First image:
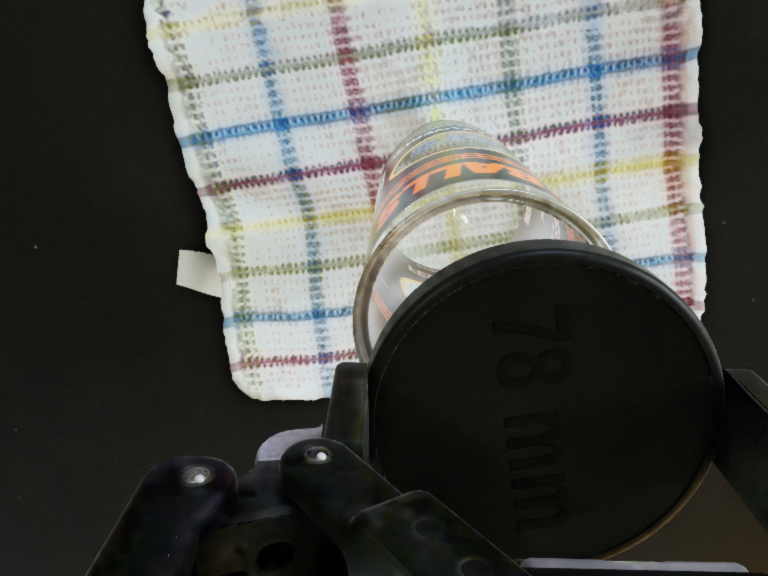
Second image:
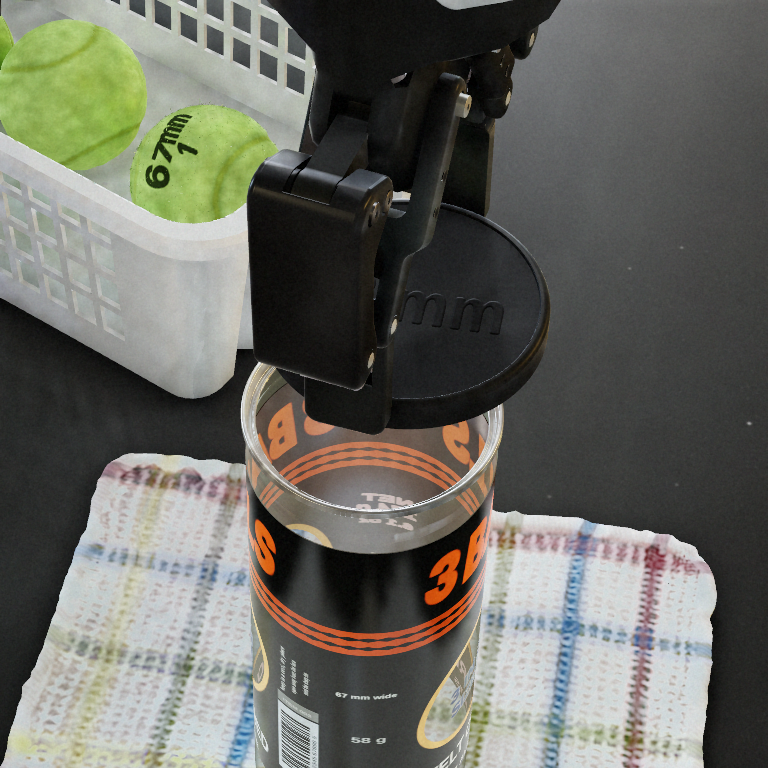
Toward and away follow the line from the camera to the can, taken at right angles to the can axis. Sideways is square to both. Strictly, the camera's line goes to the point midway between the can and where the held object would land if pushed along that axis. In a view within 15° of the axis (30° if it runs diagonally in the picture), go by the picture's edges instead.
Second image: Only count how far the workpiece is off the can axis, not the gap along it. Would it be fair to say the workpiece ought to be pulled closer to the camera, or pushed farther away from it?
pulled
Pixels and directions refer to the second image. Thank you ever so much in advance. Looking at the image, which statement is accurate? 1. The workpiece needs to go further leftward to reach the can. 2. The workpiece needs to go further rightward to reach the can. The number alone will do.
1
